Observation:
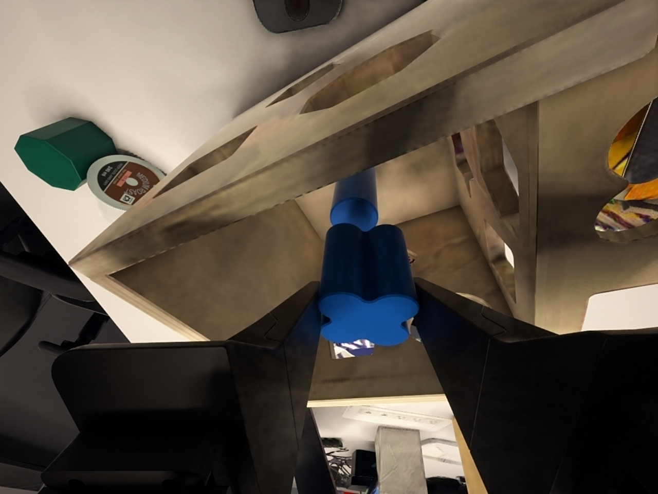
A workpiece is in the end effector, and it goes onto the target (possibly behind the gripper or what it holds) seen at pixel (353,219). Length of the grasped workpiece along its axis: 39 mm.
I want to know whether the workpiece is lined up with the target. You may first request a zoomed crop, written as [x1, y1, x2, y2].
[220, 130, 440, 350]
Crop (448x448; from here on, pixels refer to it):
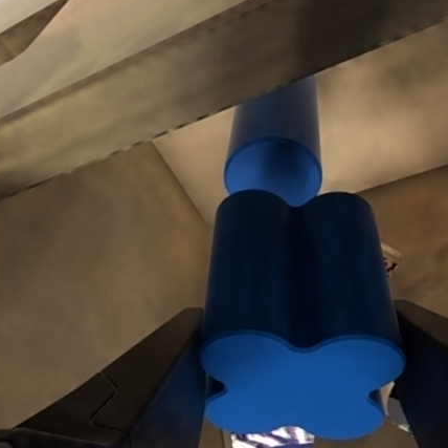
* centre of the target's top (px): [272, 181]
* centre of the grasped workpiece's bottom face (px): [291, 248]
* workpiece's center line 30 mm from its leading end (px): [294, 351]
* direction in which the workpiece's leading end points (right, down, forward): [0.07, -0.68, 0.73]
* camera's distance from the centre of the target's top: 15.5 cm
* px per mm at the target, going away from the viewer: 2.8
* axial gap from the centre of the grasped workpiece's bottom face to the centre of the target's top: 31.1 mm
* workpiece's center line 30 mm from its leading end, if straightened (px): [290, 350]
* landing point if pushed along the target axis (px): [291, 172]

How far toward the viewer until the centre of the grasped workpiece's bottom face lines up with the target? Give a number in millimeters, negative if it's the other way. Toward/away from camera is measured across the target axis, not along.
-3.2

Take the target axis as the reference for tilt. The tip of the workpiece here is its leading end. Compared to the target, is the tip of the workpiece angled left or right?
Left.

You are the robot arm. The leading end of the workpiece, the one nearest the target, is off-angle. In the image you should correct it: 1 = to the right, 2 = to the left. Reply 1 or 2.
1

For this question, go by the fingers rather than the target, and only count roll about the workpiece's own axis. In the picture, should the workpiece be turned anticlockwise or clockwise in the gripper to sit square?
anticlockwise

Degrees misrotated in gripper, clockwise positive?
+3°
